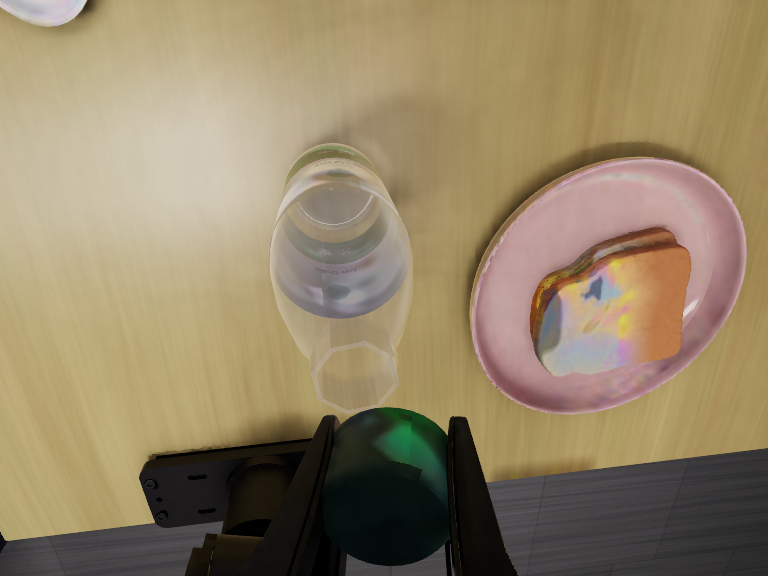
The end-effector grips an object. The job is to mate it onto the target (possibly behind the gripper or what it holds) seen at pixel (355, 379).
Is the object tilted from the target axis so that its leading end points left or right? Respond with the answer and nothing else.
right
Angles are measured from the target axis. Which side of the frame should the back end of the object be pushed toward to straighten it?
Right
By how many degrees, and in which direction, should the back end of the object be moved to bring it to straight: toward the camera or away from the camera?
3.8°, away from the camera
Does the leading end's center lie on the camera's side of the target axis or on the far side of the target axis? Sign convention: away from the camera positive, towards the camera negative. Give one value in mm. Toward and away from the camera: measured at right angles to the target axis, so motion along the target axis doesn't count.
10
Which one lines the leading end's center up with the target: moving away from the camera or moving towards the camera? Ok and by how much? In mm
10 mm towards
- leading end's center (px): (390, 459)
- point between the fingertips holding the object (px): (391, 432)
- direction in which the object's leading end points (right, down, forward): [0.07, -0.39, 0.92]
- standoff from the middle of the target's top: 22 mm
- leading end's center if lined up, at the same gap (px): (361, 434)
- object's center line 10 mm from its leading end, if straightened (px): (396, 492)
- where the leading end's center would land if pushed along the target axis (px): (380, 403)
